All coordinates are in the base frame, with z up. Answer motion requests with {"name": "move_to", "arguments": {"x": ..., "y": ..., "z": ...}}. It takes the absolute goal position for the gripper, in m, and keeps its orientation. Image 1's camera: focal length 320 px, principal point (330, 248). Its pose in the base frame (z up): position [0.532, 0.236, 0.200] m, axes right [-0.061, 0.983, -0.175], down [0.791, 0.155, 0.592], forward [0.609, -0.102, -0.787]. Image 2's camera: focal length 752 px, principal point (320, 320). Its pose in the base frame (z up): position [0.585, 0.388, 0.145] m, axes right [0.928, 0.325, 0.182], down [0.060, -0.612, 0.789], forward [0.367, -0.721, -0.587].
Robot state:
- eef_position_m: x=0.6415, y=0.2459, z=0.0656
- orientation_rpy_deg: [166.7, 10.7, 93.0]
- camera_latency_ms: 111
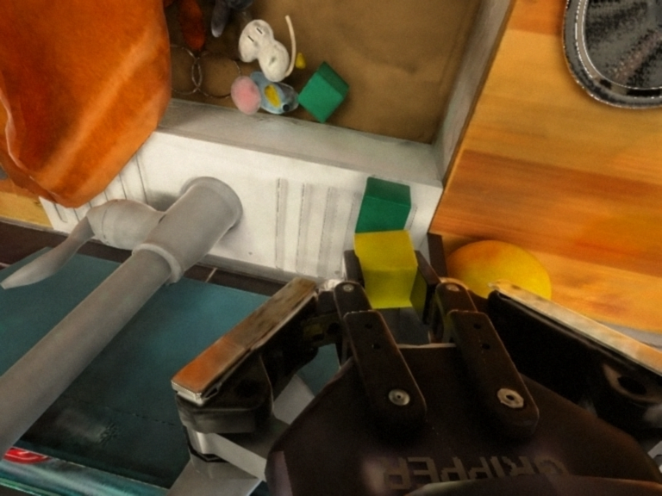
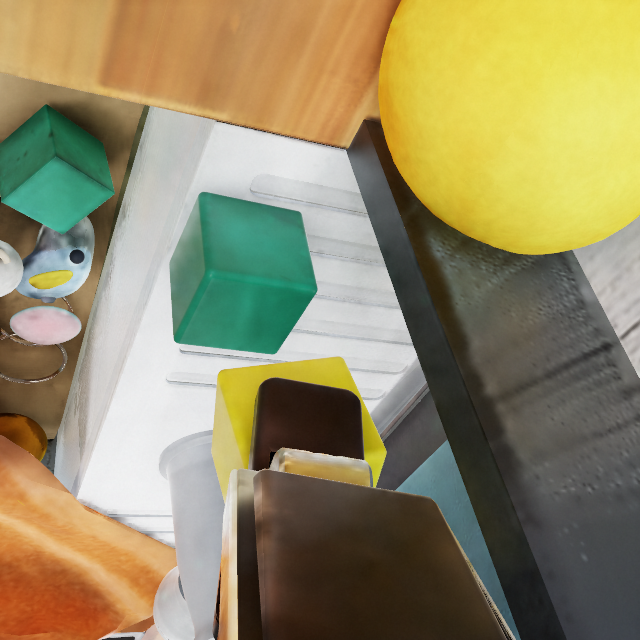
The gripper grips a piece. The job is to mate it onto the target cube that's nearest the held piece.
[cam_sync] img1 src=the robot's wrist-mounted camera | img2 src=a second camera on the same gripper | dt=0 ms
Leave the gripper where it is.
{"name": "move_to", "arguments": {"x": 0.6415, "y": 0.2459, "z": 0.0656}}
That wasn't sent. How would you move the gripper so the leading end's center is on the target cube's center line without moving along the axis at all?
{"name": "move_to", "arguments": {"x": 0.6379, "y": 0.2449, "z": 0.0656}}
